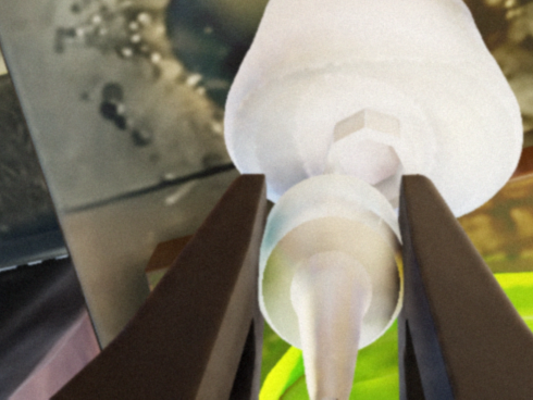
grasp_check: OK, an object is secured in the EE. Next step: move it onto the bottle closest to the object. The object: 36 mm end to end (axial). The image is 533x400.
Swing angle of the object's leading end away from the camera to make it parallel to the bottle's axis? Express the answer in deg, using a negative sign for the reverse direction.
-5

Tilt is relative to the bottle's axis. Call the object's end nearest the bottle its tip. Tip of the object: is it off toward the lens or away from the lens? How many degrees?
Away from the lens, 5°

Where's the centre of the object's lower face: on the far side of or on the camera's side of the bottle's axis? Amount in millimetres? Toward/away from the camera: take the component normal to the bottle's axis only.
3.1 mm to the far side

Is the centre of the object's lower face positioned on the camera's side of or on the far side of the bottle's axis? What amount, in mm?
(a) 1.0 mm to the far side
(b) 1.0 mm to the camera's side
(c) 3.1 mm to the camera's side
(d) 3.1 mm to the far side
d

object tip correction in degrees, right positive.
2

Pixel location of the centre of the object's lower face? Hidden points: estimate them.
[332, 244]

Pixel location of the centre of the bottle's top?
[369, 173]

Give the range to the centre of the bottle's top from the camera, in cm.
12.9 cm

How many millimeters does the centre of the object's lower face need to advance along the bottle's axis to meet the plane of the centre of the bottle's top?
13.7 mm

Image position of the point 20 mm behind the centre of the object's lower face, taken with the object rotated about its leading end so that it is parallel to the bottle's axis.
[323, 342]

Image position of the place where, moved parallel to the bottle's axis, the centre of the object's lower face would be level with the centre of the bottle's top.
[336, 195]
